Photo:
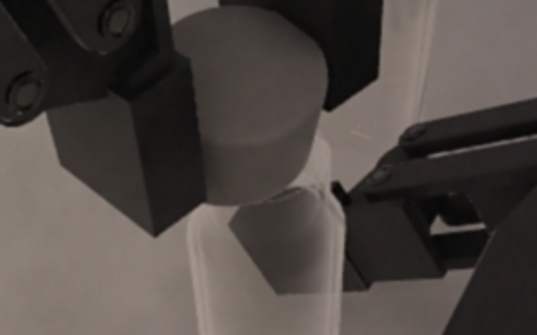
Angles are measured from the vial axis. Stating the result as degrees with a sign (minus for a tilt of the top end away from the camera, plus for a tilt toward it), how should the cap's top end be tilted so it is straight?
-9.4°

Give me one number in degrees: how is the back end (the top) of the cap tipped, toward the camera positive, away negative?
+9.4°

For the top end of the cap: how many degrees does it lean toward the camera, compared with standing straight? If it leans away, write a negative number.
+9.4°

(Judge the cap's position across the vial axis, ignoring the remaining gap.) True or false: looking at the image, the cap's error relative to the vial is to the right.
False

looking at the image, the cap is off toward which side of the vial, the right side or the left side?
the left side

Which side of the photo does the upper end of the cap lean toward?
The right.

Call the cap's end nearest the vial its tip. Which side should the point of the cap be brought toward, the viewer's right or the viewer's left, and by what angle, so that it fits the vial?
The viewer's right, 8.4°

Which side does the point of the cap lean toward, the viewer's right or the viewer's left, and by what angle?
The viewer's left, 8.4°
